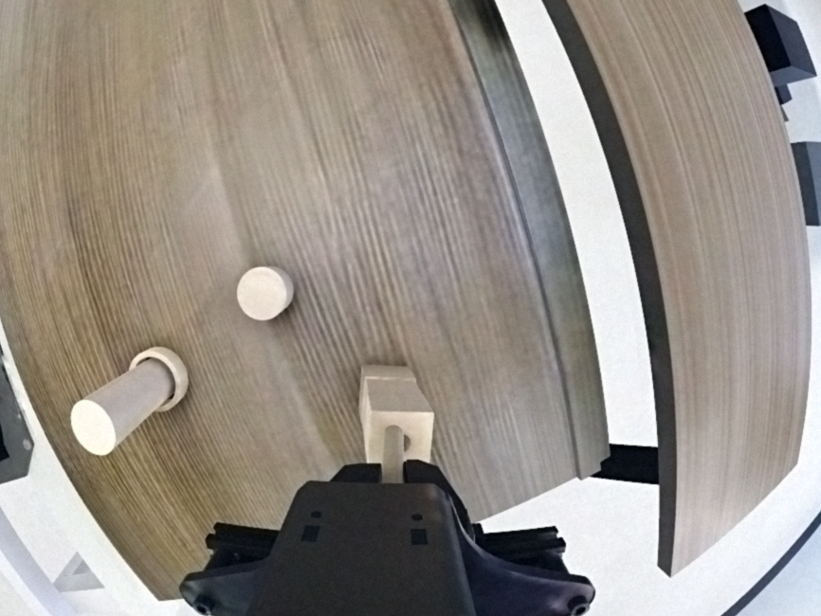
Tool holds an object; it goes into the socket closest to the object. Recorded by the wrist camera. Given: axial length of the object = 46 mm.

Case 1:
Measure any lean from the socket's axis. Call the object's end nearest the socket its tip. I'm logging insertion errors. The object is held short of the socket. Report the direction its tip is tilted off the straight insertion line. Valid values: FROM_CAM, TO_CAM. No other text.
TO_CAM
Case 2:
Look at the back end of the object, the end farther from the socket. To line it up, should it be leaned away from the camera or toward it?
Toward it
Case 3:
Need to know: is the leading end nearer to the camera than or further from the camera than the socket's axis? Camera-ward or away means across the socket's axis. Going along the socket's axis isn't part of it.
nearer
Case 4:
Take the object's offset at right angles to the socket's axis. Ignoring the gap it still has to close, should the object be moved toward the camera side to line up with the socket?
No
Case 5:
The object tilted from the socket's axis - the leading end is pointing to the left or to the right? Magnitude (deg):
right, 9 degrees
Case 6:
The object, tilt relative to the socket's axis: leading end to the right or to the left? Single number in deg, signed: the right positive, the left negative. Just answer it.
9
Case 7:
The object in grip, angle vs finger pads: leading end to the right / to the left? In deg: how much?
0 degrees
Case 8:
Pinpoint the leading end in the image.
x=393, y=432
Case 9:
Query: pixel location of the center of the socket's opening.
x=400, y=443
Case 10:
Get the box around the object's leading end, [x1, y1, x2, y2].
[383, 424, 403, 441]
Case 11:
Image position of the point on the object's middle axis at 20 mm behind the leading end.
x=393, y=457
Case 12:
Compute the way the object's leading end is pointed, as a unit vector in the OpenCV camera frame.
[-0.08, -0.26, 0.96]
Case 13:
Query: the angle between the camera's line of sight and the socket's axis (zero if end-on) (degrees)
28 degrees
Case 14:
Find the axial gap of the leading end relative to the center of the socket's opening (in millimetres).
2.8 mm
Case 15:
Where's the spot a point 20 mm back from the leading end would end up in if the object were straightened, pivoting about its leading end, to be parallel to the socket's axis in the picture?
x=400, y=453
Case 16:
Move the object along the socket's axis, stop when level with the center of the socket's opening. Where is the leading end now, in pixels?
x=392, y=430
